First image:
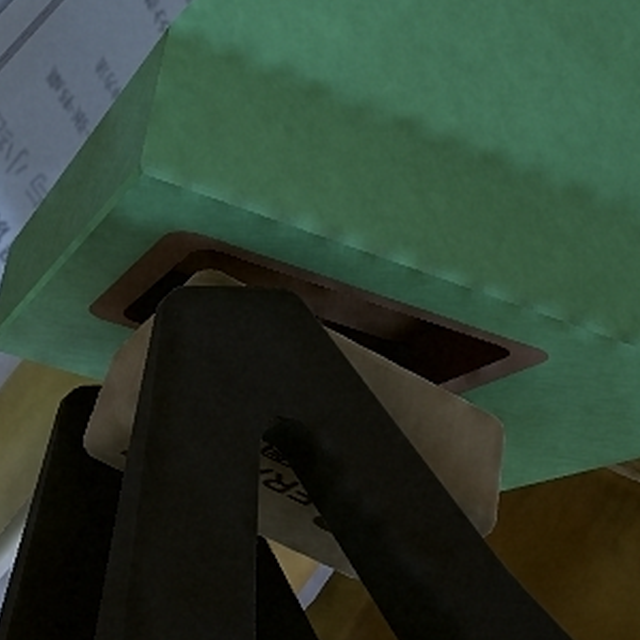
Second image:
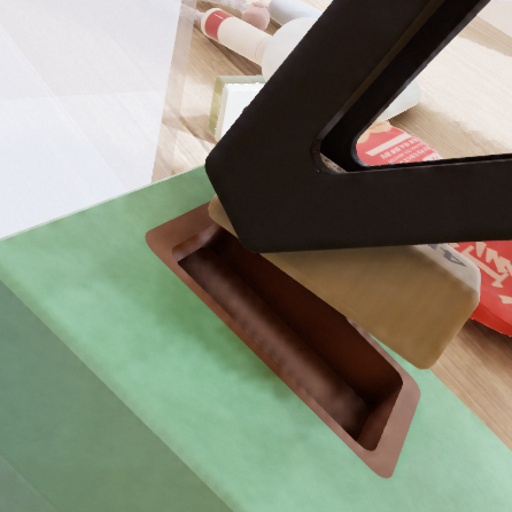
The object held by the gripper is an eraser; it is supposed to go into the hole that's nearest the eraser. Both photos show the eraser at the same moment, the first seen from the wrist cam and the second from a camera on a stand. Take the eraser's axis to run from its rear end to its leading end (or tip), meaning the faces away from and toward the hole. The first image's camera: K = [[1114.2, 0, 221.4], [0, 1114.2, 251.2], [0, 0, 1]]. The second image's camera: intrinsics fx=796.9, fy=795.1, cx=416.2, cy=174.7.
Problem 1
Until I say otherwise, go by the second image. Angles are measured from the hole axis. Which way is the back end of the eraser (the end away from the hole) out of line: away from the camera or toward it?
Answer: Away from the camera

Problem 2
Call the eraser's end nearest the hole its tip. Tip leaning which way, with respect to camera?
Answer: Toward the camera.

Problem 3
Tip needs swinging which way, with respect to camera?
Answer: Away from the camera.

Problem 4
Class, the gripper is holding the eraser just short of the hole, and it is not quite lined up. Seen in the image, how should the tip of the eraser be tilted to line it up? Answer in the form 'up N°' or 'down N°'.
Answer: up 9.9°

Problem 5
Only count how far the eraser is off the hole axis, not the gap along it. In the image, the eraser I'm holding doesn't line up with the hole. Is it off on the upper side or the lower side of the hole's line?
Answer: upper

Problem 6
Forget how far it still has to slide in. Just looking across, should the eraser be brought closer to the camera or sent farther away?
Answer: closer

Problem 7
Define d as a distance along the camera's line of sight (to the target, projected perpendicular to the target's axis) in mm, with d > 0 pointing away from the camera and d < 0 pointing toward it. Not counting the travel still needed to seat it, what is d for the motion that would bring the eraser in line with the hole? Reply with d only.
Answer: -2.7

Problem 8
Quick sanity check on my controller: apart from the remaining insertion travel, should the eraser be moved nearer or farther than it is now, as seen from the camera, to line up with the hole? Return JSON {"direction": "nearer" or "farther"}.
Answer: {"direction": "nearer"}
